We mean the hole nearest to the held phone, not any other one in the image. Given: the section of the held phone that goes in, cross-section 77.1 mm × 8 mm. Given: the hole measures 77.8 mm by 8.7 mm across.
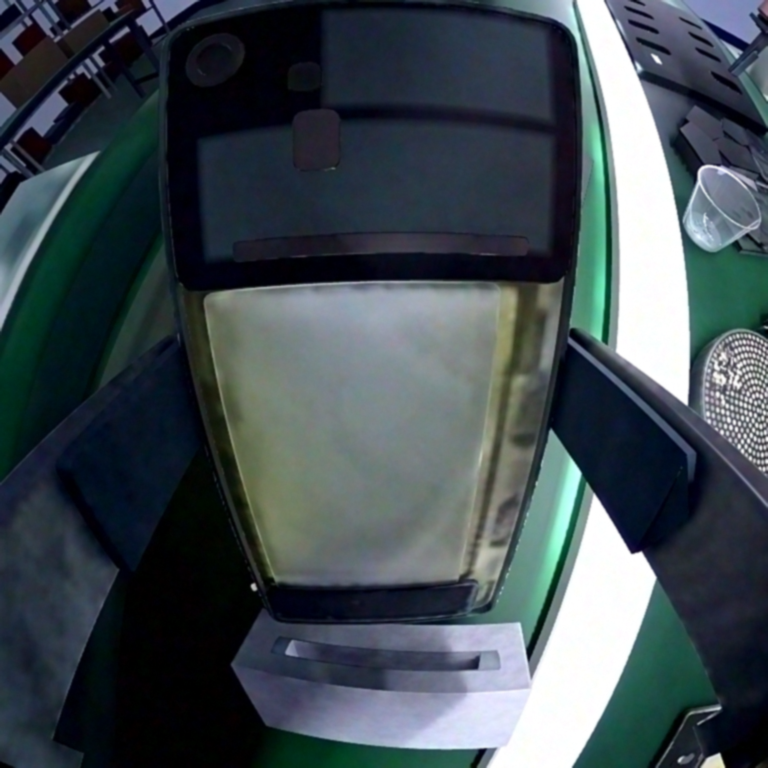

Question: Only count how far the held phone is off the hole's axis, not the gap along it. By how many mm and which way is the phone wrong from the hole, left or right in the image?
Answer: 2 mm right

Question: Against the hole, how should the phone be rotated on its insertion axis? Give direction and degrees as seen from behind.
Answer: Clockwise 10°

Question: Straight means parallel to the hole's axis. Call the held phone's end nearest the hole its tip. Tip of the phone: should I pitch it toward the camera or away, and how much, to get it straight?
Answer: Toward, 13°
